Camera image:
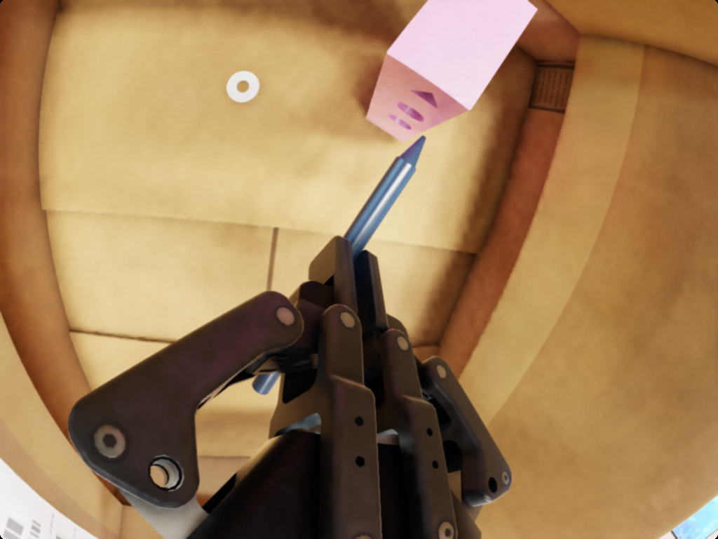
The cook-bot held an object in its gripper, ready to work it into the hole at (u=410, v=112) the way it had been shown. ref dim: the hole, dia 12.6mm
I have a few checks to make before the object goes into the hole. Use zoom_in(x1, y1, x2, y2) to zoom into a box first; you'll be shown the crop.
zoom_in(340, 70, 490, 220)
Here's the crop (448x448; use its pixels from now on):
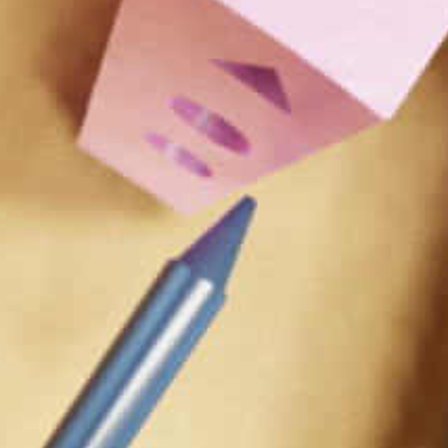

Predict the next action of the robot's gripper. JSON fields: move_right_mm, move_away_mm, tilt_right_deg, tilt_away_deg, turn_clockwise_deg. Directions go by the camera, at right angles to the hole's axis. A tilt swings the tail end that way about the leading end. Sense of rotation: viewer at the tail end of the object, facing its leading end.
{"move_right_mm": -9.9, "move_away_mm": -12.1, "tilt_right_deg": 0, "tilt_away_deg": 5, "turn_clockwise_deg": 0}
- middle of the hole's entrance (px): (210, 125)
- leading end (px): (251, 198)
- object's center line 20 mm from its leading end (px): (174, 312)
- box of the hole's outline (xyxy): [168, 96, 252, 154]
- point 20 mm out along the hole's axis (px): (125, 251)
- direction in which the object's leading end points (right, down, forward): [0.55, -0.82, -0.17]
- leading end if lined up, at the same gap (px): (200, 140)
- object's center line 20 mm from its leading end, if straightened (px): (174, 314)
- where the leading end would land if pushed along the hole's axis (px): (260, 185)
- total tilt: 5 deg
